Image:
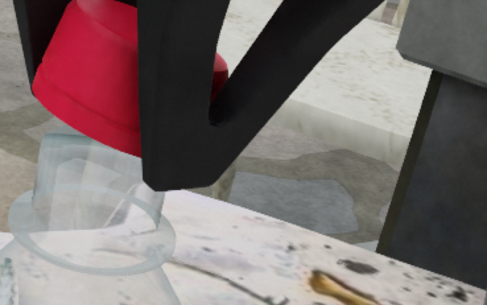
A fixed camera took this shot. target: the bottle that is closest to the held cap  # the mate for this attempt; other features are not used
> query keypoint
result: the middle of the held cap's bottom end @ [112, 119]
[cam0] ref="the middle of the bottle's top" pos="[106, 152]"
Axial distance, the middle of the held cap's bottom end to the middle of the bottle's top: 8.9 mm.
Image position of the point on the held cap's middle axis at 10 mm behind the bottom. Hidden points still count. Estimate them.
[134, 70]

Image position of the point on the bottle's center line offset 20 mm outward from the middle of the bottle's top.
[125, 55]

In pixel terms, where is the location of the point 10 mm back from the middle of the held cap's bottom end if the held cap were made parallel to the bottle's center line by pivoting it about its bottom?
[121, 68]

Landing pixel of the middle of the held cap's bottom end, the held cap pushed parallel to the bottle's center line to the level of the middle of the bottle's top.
[103, 162]

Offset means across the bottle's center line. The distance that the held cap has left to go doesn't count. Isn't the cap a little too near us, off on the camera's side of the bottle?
Yes

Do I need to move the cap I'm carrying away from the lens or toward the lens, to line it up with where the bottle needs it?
I need to move it away from the lens.

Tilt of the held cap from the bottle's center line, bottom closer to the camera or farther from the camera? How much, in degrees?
closer, 7 degrees

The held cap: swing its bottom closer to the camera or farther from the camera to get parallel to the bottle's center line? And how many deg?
farther, 7 degrees

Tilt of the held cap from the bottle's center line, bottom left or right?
left

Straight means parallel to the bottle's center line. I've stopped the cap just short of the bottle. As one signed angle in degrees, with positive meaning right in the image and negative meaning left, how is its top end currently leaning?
14°

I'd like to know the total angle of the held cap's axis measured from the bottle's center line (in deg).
15 degrees
